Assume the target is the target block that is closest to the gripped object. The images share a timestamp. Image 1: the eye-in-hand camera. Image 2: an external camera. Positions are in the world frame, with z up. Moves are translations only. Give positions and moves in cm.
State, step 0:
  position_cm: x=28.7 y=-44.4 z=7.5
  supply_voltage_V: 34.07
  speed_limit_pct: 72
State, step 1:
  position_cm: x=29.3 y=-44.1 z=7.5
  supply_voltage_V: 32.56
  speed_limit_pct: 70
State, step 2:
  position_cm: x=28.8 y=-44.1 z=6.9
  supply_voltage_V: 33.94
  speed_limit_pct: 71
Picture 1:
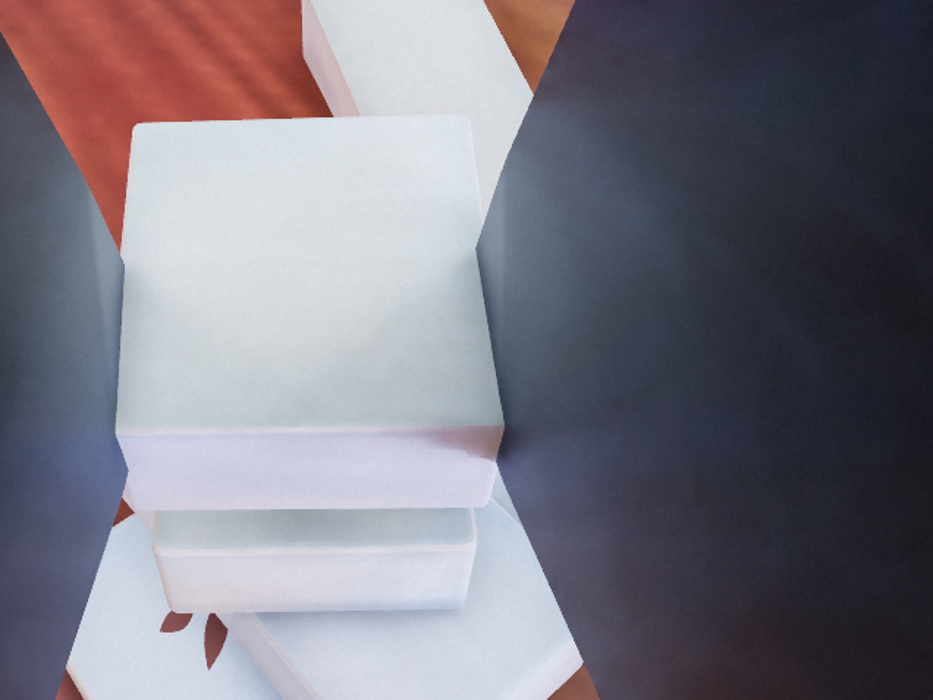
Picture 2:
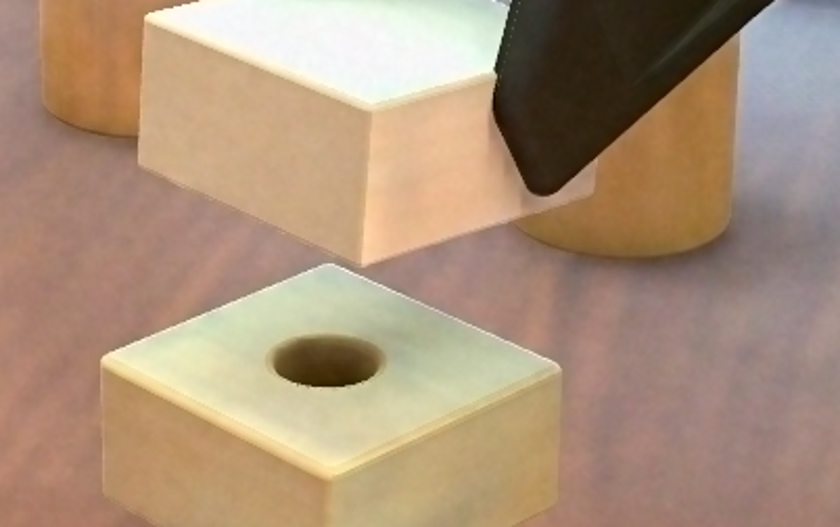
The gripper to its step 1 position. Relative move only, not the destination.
x=0.5 y=0.0 z=0.6

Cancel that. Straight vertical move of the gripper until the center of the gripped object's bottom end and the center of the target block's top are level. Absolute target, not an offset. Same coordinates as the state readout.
x=28.8 y=-44.1 z=5.2

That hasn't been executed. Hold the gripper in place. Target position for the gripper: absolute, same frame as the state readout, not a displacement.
x=28.8 y=-44.1 z=6.9
